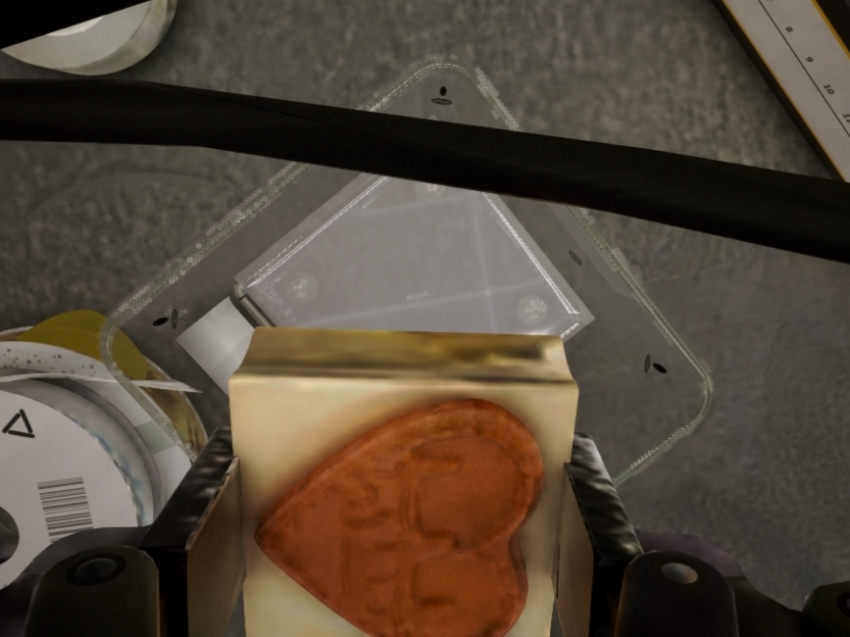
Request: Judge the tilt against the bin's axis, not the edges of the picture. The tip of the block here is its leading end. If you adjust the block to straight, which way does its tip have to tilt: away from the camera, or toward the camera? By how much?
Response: Away from the camera, 12 degrees

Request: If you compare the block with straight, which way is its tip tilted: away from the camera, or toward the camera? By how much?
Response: Toward the camera, 12 degrees

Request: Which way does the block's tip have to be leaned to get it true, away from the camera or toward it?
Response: Away

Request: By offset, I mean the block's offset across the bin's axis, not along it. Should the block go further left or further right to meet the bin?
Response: right

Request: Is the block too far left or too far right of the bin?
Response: left

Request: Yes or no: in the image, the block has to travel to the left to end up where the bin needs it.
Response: No

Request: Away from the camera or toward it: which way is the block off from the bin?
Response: away

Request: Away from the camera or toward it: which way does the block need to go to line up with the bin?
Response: toward

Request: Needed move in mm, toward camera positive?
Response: 6.7 mm
